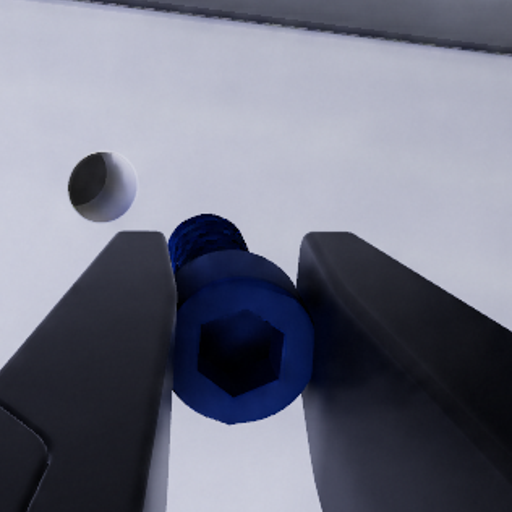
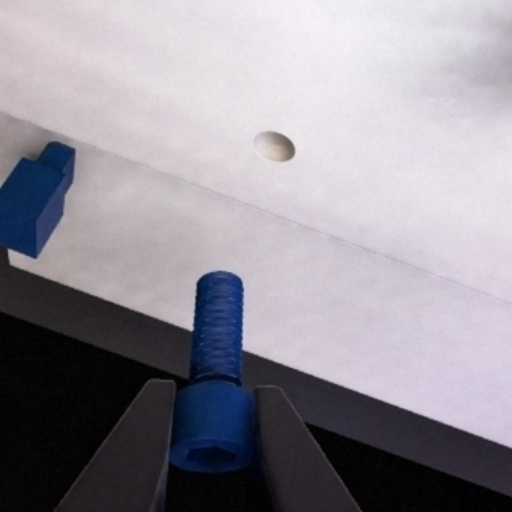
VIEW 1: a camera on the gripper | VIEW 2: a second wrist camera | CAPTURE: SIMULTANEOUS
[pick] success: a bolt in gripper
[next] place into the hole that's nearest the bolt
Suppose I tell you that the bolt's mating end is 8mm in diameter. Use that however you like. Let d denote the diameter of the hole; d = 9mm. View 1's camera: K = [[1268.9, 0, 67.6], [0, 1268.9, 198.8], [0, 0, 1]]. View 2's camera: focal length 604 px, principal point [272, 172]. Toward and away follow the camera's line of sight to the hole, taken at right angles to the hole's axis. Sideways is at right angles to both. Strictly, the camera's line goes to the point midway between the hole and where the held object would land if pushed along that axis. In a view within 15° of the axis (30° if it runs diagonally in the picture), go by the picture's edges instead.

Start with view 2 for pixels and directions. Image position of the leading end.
[220, 284]
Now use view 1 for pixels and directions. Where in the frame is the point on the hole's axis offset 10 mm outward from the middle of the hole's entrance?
[125, 198]
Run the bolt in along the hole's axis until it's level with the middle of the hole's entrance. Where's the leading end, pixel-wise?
[108, 200]
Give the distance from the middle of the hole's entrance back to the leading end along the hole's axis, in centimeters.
3.54 cm
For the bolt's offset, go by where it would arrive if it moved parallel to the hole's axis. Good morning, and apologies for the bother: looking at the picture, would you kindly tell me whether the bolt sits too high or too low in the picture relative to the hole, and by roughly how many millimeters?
Too low, by 1.2 mm
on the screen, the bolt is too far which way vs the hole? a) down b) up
a
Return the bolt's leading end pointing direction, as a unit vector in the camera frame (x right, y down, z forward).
[0.01, -0.25, 0.97]
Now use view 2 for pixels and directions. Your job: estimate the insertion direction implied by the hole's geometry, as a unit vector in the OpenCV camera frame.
[0.25, -0.73, 0.64]
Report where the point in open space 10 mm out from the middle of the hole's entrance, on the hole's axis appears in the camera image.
[261, 182]
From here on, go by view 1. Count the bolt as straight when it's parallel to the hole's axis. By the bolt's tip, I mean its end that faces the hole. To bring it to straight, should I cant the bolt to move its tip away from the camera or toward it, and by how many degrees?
Tip toward the camera, 10°
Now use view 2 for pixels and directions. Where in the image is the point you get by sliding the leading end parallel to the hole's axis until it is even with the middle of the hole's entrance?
[271, 141]
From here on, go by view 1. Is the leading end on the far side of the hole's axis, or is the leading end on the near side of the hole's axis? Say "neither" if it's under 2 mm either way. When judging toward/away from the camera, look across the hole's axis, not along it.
neither
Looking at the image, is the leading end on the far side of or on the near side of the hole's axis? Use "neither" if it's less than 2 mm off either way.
neither
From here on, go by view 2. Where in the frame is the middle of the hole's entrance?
[273, 147]
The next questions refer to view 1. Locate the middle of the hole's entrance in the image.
[103, 187]
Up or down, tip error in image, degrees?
Up 12°
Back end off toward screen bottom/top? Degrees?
Toward screen bottom, 12°
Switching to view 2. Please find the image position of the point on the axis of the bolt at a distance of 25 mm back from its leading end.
[212, 432]
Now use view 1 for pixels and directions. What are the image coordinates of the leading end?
[204, 250]
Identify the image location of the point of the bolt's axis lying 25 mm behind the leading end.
[235, 337]
